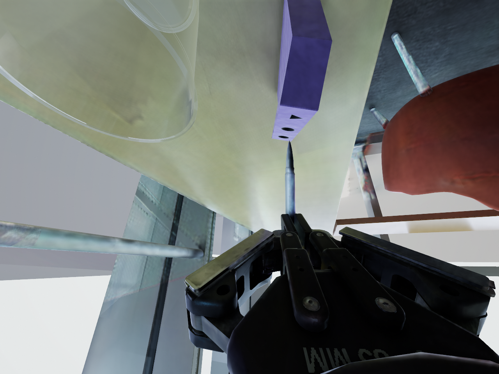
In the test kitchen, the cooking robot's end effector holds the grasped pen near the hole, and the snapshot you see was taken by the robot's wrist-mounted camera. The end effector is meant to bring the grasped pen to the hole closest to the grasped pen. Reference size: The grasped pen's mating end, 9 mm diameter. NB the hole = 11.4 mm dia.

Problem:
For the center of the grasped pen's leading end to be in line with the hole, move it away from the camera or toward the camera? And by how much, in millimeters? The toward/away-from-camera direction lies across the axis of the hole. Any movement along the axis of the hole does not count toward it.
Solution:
Hard to tell from this view: probably between 3.0 mm toward and 12.0 mm away. A closer look or another angle would help.
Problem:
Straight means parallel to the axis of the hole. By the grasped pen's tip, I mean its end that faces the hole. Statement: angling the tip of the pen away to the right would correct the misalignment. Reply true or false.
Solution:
true
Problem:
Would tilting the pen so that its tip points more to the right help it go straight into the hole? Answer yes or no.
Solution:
yes
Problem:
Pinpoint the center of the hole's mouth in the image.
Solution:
[287, 129]
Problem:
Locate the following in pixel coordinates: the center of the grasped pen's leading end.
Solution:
[289, 140]
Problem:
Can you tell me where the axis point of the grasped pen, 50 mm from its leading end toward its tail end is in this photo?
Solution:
[290, 195]
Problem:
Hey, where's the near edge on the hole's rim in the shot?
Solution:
[288, 127]
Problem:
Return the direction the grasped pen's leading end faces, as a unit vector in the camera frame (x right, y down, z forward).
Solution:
[-0.01, -1.00, 0.00]
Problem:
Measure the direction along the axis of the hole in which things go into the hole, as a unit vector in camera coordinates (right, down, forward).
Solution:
[0.17, -0.98, -0.08]
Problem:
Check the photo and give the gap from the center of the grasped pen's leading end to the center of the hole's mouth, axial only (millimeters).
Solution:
10.5 mm
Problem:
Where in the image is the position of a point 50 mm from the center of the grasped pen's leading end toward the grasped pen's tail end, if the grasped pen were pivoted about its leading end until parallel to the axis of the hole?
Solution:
[279, 194]
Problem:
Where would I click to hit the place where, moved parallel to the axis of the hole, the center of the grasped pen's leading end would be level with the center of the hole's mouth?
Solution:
[291, 129]
